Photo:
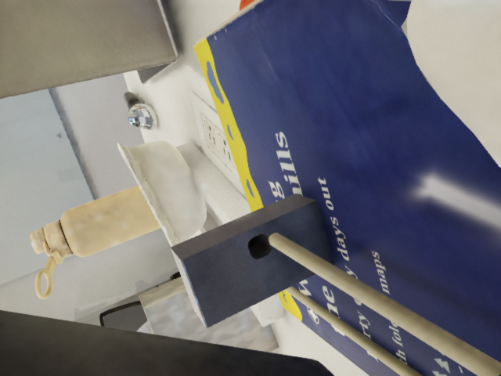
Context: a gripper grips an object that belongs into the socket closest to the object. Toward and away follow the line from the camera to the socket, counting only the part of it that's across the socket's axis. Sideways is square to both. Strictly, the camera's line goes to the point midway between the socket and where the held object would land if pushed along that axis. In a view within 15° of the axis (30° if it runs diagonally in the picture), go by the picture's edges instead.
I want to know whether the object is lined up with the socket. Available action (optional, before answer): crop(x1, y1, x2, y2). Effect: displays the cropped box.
crop(220, 200, 320, 300)
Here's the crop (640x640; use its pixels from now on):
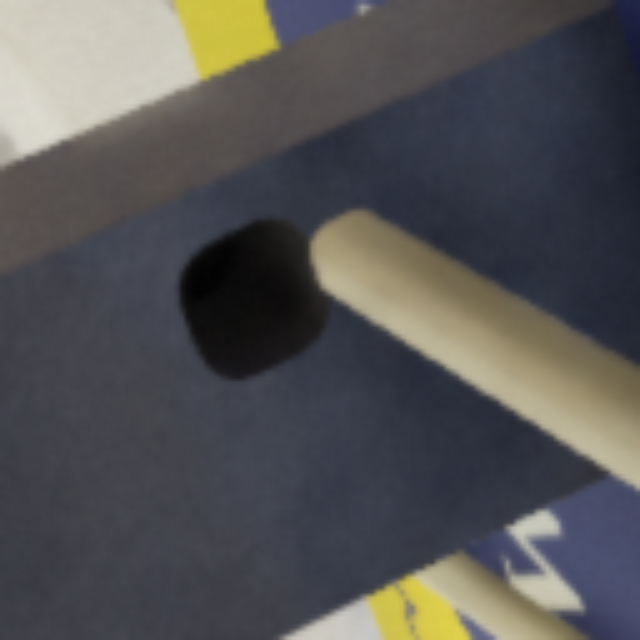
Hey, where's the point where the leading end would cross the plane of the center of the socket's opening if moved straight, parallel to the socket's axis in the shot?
(297, 223)
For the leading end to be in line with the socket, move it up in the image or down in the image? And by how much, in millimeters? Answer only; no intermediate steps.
Down, 6 mm
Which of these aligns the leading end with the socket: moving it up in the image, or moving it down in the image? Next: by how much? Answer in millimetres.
Down, 6 mm
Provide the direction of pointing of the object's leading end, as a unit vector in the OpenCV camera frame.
[-0.43, -0.19, 0.88]
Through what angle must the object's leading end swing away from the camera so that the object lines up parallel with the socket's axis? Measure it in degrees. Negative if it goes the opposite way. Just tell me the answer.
6
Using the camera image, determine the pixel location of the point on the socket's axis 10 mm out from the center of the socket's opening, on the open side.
(314, 336)
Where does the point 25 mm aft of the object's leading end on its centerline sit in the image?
(555, 377)
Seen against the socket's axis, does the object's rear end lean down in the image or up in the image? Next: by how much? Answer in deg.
Down, 1°
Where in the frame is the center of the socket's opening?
(255, 299)
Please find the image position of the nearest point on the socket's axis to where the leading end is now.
(303, 329)
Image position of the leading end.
(347, 250)
